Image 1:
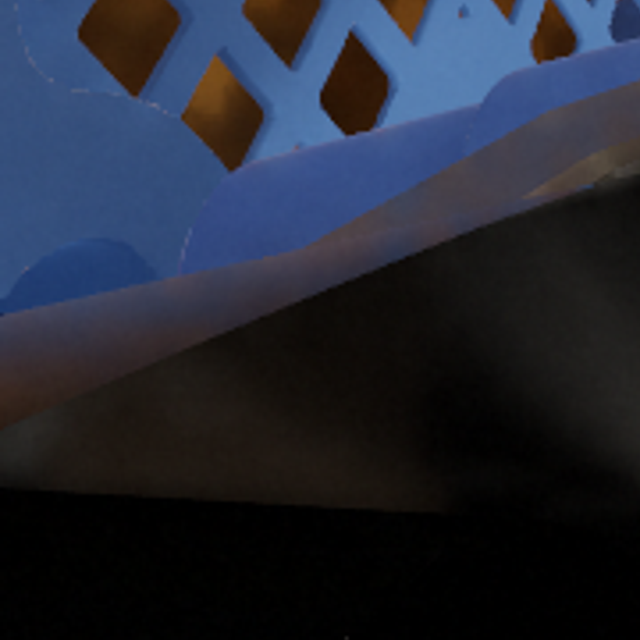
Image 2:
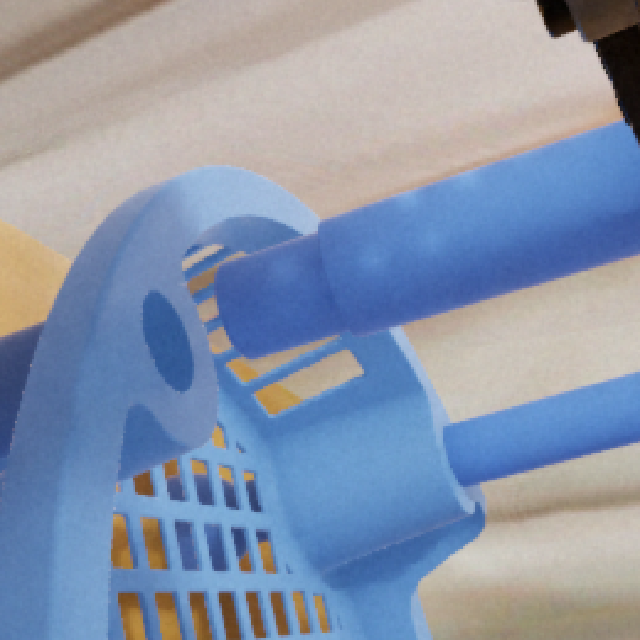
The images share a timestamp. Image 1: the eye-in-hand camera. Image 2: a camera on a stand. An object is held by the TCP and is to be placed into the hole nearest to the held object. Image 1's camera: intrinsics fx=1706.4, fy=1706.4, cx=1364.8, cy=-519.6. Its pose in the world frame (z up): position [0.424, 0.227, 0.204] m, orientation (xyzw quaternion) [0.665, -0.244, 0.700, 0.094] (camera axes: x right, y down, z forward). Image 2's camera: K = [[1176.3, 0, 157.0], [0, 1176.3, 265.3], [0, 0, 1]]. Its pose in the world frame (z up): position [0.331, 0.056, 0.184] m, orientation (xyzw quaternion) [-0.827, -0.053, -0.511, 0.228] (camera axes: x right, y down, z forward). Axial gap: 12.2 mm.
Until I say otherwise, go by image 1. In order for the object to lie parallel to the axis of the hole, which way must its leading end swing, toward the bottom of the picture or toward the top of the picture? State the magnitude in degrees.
2.2° up
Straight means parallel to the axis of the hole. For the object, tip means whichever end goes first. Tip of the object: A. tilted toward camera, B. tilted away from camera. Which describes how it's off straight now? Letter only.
A
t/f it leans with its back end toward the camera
false
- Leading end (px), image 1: [252, 297]
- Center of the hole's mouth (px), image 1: [81, 383]
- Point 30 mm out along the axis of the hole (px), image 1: [503, 290]
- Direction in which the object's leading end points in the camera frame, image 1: [-0.97, 0.24, -0.05]
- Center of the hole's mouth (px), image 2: [168, 341]
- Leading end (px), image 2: [232, 313]
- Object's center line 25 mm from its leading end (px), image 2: [367, 270]
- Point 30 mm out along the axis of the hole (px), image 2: [323, 288]
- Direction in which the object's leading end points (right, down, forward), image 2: [-0.89, 0.30, 0.33]
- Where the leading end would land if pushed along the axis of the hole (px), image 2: [172, 333]
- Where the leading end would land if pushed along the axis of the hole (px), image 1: [83, 334]
